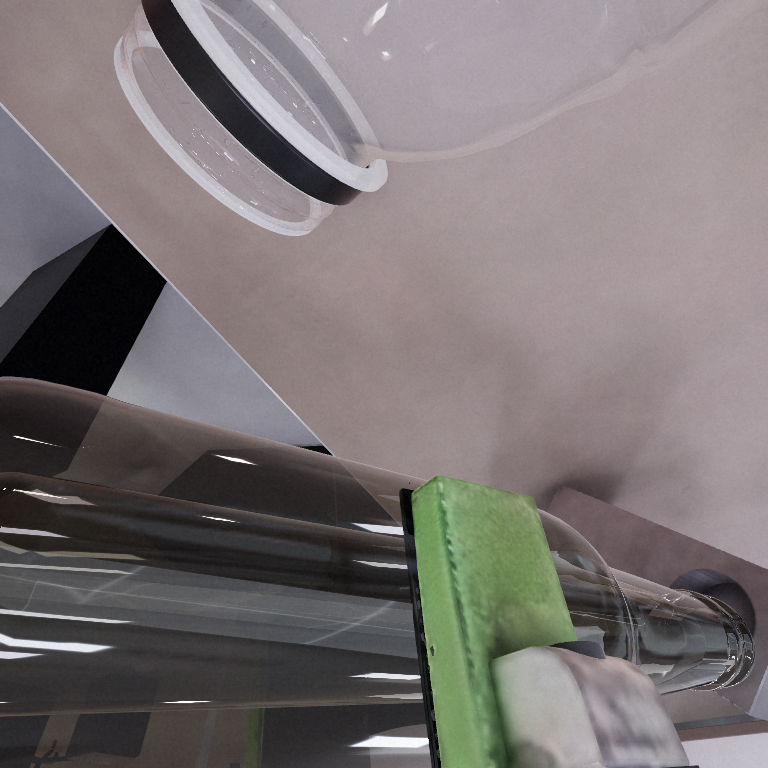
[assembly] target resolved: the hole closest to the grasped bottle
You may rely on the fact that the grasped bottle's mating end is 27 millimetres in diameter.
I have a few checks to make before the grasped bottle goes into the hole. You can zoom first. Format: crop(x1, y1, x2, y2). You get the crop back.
crop(508, 480, 768, 740)
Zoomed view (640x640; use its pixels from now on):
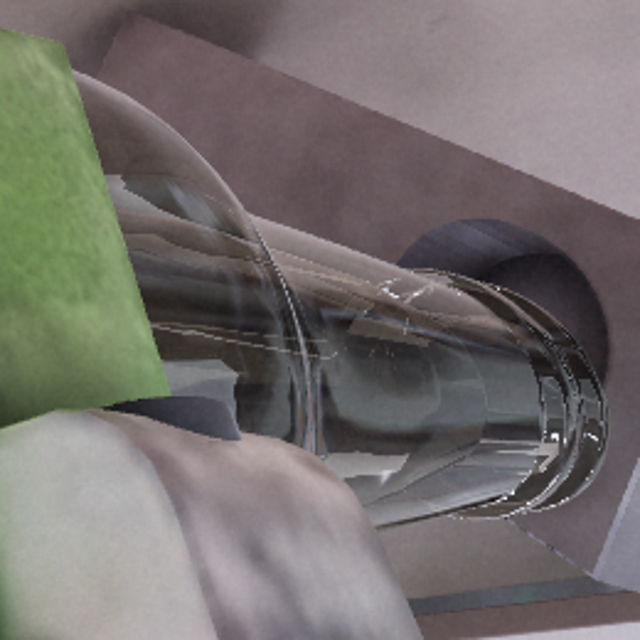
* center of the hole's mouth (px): (489, 325)
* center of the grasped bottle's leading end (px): (497, 393)
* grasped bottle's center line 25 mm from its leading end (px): (392, 384)
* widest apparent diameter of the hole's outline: 242 px
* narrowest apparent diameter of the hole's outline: 205 px
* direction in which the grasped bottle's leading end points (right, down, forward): [0.81, 0.30, 0.50]
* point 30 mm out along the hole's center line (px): (364, 270)
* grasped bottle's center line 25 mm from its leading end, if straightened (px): (390, 350)
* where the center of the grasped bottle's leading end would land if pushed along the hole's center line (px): (515, 400)

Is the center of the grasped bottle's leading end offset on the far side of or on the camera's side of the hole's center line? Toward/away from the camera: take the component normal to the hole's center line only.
camera's side

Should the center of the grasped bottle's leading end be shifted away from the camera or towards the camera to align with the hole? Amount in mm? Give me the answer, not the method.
5.0 mm away

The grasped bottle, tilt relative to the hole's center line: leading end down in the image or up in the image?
up

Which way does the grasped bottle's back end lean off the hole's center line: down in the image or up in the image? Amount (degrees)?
8° down

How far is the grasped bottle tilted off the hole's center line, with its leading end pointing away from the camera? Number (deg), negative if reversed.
+3

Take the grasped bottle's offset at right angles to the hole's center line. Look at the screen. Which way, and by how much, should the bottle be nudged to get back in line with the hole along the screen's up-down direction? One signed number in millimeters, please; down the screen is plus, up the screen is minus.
-7.5 mm

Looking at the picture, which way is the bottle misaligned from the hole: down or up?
Down
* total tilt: 8°
